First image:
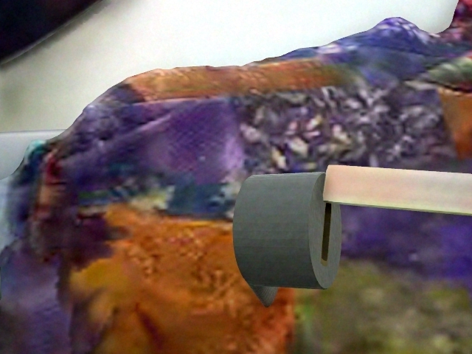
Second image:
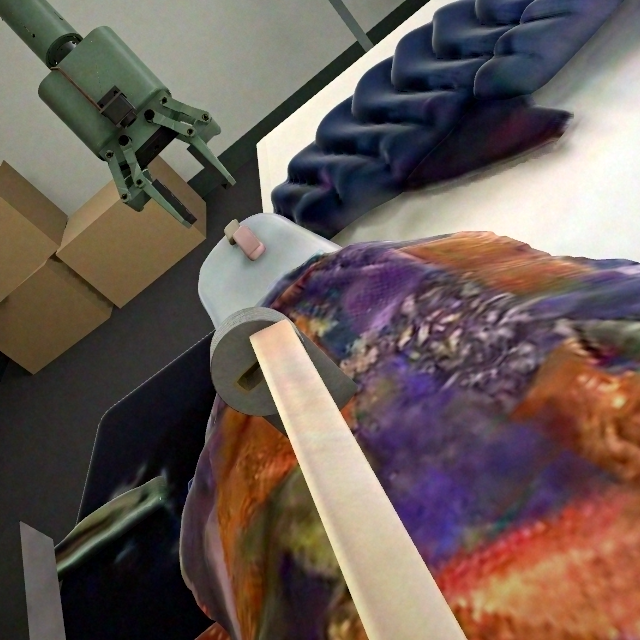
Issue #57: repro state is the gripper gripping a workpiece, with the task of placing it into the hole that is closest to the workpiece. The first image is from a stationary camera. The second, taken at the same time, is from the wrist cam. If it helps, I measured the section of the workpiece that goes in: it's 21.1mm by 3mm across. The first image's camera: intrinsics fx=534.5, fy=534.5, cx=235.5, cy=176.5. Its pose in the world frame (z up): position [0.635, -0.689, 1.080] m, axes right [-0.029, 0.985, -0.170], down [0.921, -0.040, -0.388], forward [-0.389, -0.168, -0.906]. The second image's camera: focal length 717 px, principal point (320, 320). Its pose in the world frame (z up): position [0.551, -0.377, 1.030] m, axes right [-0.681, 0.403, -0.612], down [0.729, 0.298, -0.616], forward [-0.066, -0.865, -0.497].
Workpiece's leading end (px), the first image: (323, 182)
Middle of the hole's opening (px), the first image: (326, 230)
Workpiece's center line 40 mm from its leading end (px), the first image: (423, 190)
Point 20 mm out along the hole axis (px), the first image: (373, 230)
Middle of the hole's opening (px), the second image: (261, 368)
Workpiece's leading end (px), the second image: (268, 328)
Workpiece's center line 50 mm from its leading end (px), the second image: (289, 371)
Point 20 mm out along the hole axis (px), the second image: (264, 380)
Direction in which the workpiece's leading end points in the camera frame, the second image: [-0.24, -0.36, 0.90]
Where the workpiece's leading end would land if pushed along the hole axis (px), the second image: (268, 328)
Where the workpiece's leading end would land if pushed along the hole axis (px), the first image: (321, 183)
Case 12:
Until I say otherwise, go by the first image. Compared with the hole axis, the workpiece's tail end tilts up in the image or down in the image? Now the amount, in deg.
Down, 6°
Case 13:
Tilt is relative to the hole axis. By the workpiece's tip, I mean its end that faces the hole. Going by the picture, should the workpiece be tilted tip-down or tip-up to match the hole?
tip-down
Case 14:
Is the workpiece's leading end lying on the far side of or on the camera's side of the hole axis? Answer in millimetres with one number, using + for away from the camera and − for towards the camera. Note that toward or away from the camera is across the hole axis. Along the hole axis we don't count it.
-6
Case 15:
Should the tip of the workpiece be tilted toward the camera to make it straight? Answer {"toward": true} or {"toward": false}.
{"toward": false}
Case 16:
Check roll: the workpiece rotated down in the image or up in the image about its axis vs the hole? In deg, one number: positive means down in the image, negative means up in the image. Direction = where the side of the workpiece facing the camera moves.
-20
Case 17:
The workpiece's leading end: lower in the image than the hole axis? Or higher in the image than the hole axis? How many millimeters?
Higher, 20 mm
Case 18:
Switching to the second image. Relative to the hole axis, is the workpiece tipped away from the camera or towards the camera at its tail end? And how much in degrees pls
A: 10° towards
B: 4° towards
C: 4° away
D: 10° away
D
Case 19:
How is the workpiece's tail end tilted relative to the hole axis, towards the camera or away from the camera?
Away
